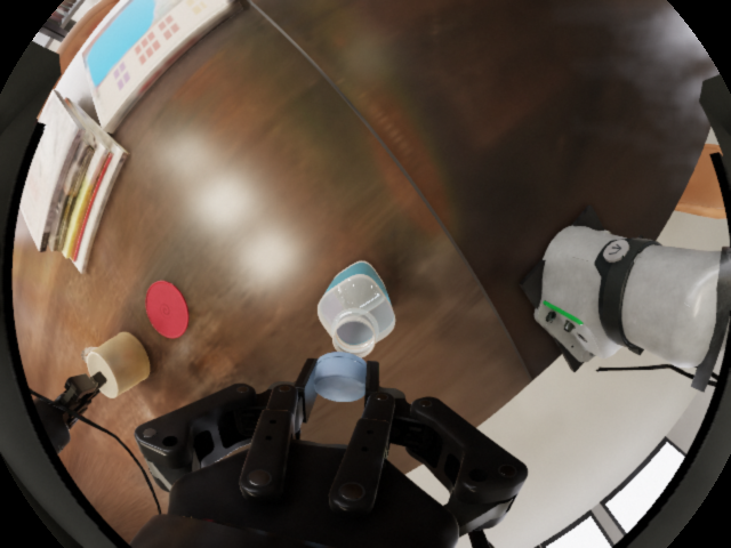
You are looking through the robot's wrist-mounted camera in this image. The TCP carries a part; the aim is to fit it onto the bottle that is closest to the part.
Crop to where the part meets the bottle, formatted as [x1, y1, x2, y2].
[280, 300, 400, 420]
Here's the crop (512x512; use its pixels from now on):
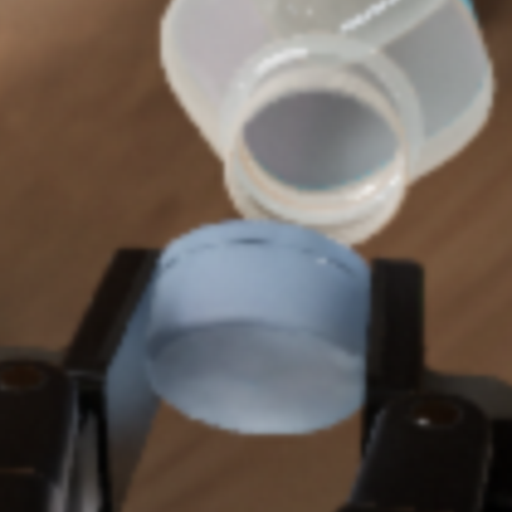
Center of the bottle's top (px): (316, 171)
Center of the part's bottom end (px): (266, 287)
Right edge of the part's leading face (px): (377, 299)
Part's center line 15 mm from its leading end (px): (256, 378)
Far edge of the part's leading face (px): (258, 346)
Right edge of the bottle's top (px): (408, 183)
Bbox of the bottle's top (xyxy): [224, 84, 408, 253]
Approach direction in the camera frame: [0.00, -0.17, 0.99]
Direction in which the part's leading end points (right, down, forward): [0.03, -0.57, 0.82]
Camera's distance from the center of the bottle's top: 17.5 cm
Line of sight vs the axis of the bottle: 23 degrees
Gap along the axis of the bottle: 13.6 mm
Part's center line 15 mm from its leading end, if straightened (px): (257, 343)
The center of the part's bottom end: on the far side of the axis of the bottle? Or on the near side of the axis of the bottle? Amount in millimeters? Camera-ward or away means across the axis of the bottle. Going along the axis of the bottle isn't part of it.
Far side, 12.7 mm
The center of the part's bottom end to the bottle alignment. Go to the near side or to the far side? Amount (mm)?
Near side, 12.7 mm
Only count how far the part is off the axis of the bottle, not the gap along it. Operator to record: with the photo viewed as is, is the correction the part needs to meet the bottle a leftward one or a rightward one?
Rightward
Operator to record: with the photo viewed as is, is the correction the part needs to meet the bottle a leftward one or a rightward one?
Rightward
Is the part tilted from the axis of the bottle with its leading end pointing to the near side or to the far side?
Near side
